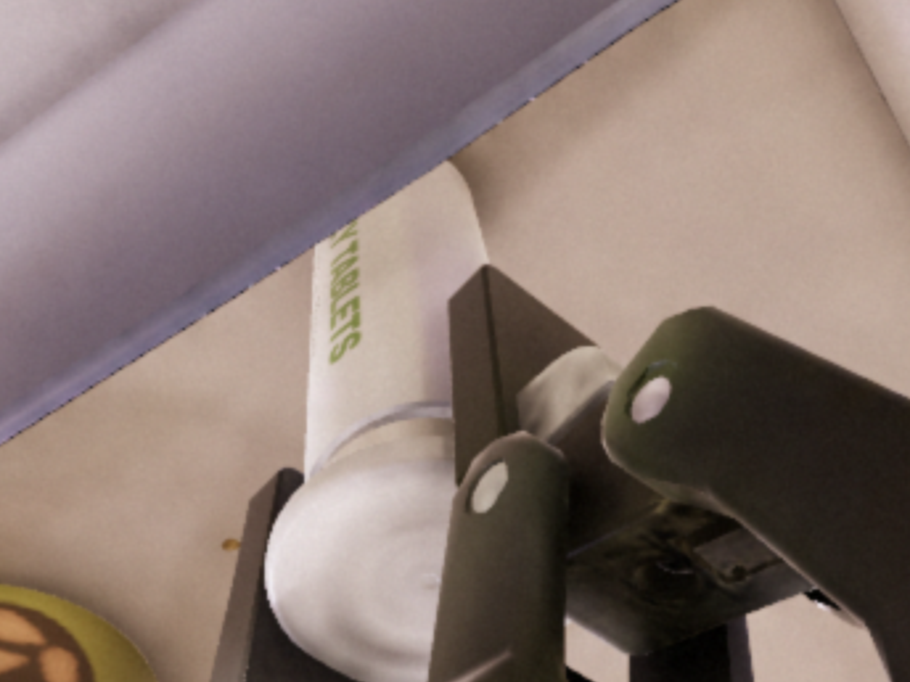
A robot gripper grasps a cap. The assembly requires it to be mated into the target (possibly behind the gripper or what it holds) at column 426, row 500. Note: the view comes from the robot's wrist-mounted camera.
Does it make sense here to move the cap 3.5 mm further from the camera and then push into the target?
No. Tilt the cap's tail end 4 degrees to the right, pivoting on its leading end. Then make that move, and guide it straight in.
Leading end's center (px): (428, 512)
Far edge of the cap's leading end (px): (438, 598)
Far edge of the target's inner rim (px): (435, 585)
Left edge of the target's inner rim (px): (311, 516)
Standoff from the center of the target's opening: 6.4 mm
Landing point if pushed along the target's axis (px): (425, 477)
